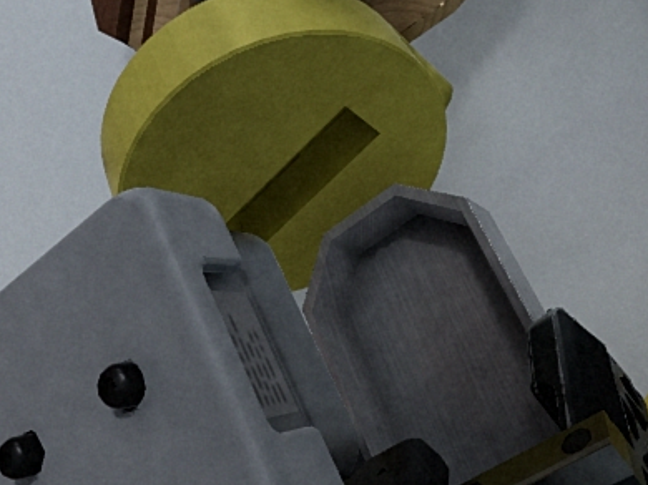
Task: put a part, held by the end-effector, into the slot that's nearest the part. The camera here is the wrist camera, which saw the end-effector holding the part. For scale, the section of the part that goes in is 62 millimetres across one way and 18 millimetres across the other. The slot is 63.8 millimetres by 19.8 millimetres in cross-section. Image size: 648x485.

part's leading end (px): [372, 215]
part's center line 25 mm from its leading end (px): [405, 283]
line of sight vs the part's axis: 64°
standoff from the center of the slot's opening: 31.1 mm
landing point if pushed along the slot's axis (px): [335, 154]
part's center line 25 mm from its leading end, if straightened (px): [406, 272]
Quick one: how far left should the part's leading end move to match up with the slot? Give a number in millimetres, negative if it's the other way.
16.6
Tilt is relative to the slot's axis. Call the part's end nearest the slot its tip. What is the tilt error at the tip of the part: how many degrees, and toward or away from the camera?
13° toward the camera
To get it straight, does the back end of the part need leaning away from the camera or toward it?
Toward the camera
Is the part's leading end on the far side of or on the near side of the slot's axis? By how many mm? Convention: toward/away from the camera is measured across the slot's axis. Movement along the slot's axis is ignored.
3.7 mm to the near side
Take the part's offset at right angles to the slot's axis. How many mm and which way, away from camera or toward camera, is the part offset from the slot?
3.7 mm toward the camera.
